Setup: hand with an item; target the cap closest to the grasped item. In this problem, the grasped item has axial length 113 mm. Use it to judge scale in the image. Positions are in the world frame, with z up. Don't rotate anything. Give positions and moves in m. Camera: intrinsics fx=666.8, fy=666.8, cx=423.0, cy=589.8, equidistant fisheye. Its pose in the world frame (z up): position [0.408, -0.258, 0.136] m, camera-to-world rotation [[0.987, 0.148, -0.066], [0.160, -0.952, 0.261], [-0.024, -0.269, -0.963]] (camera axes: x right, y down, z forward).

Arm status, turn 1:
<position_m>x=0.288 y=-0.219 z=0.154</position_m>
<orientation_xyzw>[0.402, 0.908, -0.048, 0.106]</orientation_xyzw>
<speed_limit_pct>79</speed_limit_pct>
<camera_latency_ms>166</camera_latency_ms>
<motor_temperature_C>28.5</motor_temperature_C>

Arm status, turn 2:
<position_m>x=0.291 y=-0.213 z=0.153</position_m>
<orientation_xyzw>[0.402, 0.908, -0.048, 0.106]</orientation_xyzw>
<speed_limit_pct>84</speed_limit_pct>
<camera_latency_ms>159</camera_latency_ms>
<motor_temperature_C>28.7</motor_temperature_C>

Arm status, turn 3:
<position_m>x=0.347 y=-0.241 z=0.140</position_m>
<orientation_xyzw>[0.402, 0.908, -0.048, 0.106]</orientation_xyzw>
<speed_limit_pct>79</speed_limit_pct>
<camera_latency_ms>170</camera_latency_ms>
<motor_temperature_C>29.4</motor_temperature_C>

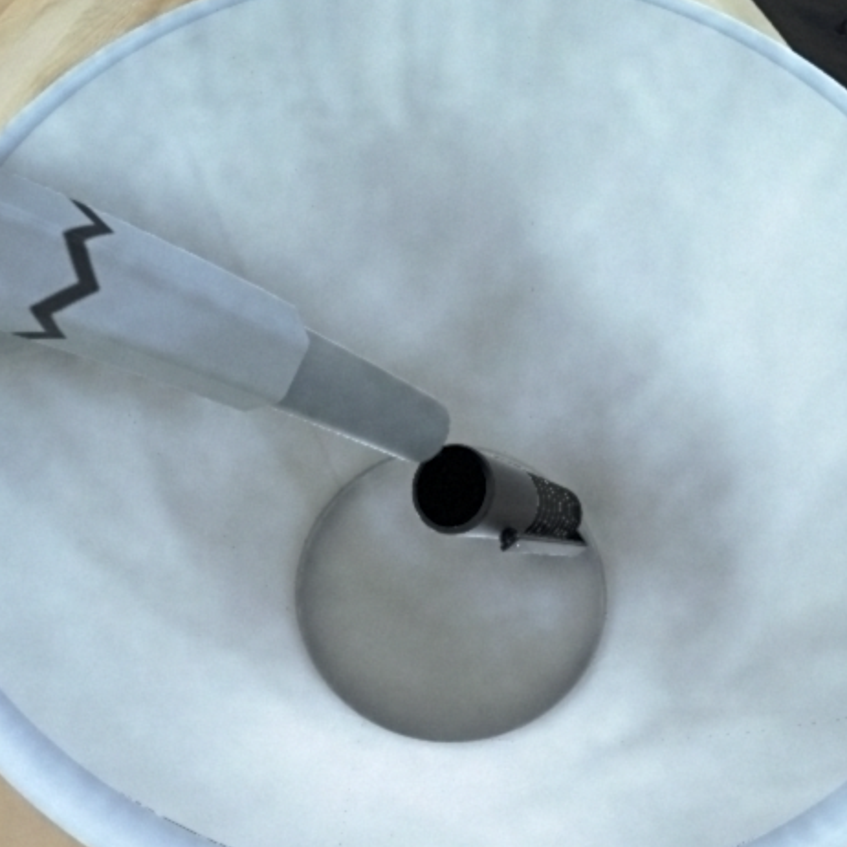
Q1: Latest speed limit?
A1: 79%
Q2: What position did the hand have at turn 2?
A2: x=0.291 y=-0.213 z=0.153
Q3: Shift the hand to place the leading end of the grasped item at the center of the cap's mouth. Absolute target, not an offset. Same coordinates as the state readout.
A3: x=0.352 y=-0.246 z=0.134
